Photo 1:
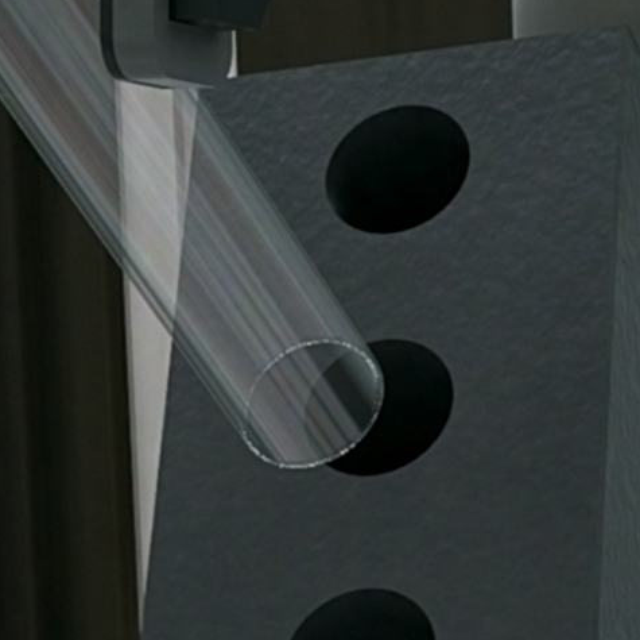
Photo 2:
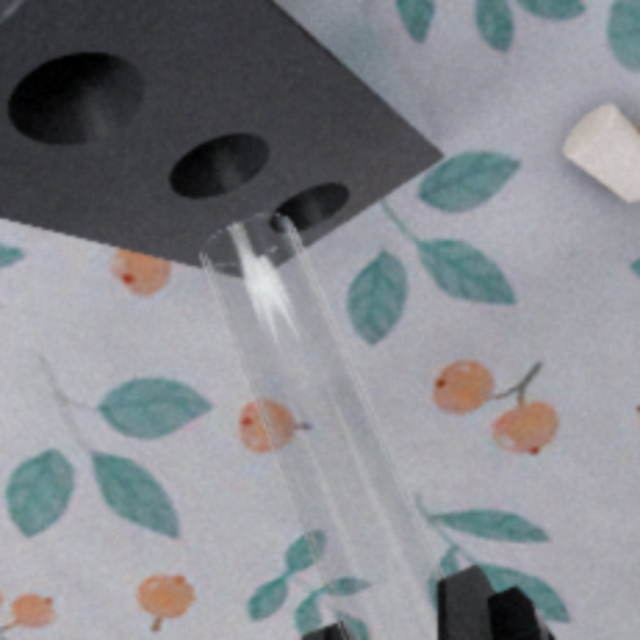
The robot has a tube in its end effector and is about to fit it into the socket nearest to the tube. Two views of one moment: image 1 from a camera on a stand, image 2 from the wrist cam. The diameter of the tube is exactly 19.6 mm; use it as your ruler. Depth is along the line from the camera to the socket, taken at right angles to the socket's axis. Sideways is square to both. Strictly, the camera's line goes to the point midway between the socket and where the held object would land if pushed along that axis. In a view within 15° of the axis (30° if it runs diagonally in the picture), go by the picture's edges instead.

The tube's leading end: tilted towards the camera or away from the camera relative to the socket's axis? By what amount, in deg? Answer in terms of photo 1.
Towards, 1°

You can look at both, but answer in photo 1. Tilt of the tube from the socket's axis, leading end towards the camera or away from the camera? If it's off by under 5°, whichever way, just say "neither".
neither

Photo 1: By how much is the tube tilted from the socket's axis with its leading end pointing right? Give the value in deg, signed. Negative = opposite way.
0

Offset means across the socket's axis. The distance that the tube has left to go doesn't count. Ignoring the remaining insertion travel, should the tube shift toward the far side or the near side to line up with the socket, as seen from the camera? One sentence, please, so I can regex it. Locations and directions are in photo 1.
It should shift toward the far side.

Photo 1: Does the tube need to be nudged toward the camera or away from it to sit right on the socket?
Away from it

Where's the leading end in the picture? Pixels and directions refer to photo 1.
(312, 402)

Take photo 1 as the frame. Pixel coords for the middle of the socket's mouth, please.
(378, 407)

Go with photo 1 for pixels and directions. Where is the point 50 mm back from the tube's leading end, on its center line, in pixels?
(167, 190)

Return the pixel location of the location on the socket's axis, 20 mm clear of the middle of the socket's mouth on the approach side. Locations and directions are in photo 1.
(328, 329)

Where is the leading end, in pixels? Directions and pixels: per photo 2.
(247, 240)

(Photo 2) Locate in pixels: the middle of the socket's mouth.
(220, 167)

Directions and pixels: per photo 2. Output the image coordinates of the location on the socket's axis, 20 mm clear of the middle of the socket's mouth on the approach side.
(257, 253)

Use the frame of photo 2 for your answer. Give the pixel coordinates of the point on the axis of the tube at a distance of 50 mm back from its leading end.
(342, 478)

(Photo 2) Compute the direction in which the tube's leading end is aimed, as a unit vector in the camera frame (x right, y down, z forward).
[-0.37, -0.87, 0.33]

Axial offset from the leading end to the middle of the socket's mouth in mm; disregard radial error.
13 mm

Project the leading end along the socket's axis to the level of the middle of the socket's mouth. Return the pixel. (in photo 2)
(223, 186)

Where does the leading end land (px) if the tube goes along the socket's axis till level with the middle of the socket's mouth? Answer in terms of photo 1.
(346, 453)

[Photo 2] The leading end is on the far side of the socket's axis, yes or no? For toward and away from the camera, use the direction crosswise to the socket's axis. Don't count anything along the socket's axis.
Yes

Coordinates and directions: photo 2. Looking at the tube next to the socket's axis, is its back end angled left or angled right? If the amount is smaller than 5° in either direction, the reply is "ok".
ok

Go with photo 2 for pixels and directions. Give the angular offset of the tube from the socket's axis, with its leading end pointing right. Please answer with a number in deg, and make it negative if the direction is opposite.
1
